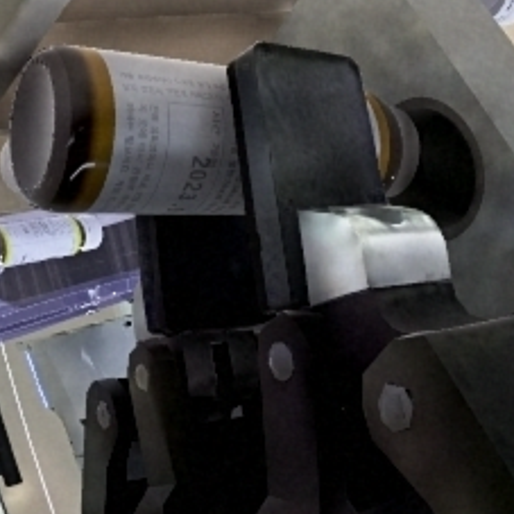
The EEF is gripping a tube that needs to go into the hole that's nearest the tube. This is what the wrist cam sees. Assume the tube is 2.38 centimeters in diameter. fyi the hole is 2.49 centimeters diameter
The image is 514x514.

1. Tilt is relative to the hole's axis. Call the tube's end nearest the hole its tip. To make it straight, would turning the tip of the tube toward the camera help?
Yes

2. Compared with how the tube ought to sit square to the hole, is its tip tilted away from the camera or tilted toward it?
Away from the camera

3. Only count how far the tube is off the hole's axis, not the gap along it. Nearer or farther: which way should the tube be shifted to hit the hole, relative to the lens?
Nearer

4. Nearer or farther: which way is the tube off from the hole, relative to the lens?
Farther

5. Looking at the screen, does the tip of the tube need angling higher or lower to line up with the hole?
Higher

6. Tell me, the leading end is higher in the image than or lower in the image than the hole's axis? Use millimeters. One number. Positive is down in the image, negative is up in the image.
-5.4

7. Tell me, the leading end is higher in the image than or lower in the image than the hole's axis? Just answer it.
higher
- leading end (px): (384, 151)
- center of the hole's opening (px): (424, 170)
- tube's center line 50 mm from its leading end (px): (159, 136)
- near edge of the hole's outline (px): (473, 160)
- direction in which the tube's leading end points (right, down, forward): [0.78, 0.06, 0.62]
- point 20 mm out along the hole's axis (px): (352, 188)
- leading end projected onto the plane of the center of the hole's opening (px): (402, 147)
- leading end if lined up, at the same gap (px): (406, 175)
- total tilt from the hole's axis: 11°
